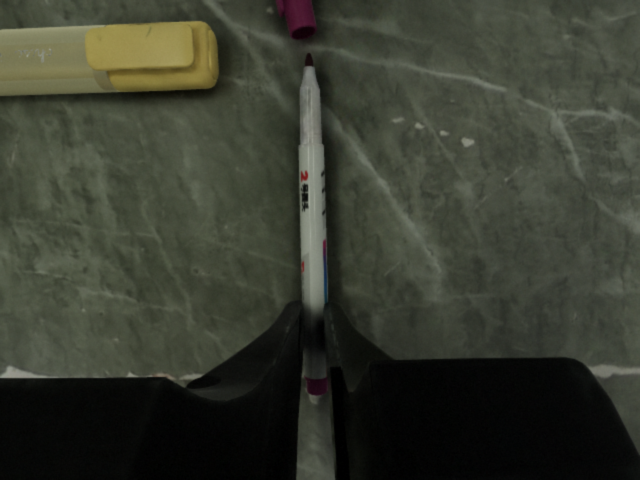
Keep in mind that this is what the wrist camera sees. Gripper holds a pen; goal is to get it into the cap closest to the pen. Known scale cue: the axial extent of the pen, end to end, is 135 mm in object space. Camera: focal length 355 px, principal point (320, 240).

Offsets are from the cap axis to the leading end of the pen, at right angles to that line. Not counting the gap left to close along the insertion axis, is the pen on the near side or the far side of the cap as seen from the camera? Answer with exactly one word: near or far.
near
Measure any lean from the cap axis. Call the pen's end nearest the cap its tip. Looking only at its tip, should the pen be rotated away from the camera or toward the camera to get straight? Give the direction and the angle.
Toward the camera, 3°
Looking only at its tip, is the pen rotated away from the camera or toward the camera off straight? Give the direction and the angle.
Away from the camera, 3°
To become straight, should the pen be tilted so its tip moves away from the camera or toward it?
It should be tilted so its tip moves toward the camera.
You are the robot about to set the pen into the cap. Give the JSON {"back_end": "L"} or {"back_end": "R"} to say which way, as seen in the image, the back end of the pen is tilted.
{"back_end": "L"}
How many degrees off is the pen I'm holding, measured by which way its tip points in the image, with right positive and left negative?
11°
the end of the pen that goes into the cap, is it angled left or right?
right
